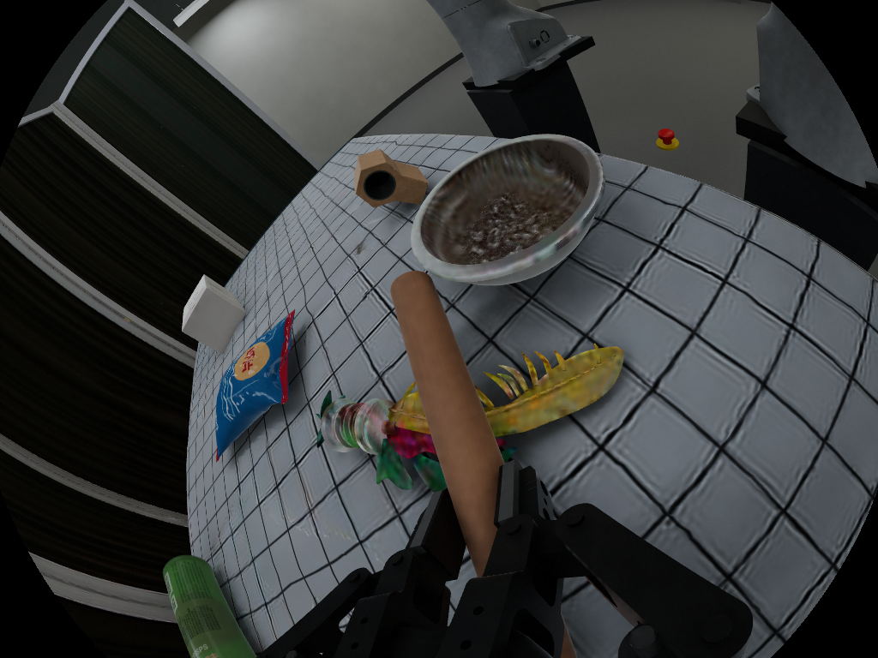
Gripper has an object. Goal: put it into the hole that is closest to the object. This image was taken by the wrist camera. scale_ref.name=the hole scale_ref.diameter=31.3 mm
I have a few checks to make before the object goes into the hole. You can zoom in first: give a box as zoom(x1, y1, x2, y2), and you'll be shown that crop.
zoom(240, 80, 600, 440)
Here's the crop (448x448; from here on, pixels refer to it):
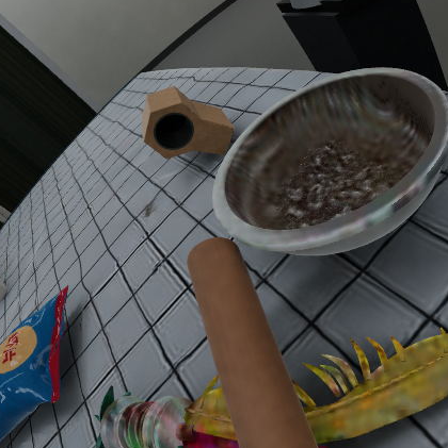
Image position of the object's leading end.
(213, 257)
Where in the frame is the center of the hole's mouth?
(173, 131)
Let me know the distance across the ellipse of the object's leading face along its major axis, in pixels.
54 px
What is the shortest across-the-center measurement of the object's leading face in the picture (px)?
37 px
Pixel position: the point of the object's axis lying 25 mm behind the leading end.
(226, 295)
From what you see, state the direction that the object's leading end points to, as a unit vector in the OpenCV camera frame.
[-0.28, -0.77, 0.58]
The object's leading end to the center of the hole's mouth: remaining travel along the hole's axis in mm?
Hard to tell from this far: roughly 173 to 209 mm. A closer look would settle it.
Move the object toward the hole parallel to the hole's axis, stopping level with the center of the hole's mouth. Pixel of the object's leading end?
(173, 131)
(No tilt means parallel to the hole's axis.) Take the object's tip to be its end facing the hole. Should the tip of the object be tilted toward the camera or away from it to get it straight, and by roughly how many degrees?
Away from the camera, 7°
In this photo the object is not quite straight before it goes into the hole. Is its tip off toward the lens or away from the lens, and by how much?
Toward the lens, 7°
